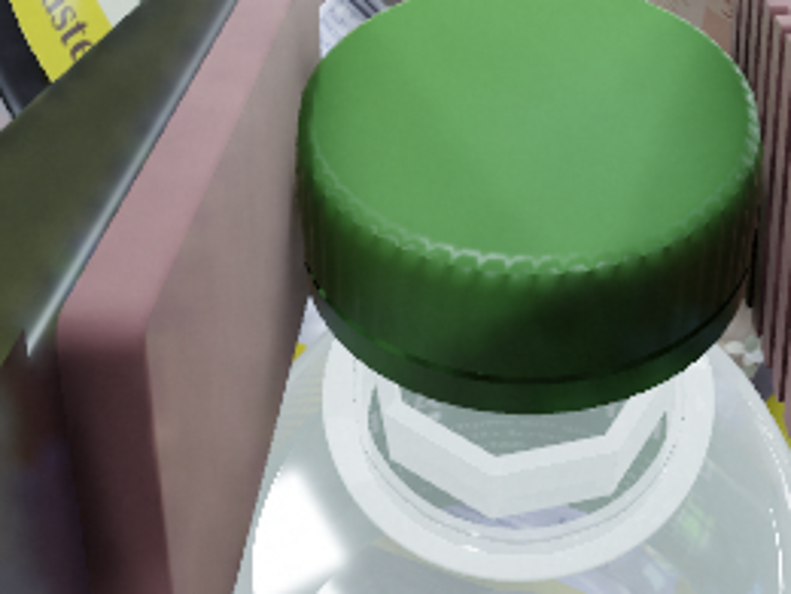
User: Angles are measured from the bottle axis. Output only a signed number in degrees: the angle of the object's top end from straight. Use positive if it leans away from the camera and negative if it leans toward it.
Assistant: 15
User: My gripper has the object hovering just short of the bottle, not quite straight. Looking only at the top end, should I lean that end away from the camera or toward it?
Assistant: Toward the camera.
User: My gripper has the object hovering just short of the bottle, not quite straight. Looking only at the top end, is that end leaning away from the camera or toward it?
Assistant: Away from the camera.
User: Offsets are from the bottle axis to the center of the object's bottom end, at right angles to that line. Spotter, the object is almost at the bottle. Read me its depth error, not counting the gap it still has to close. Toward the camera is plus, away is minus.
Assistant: +1.9 mm
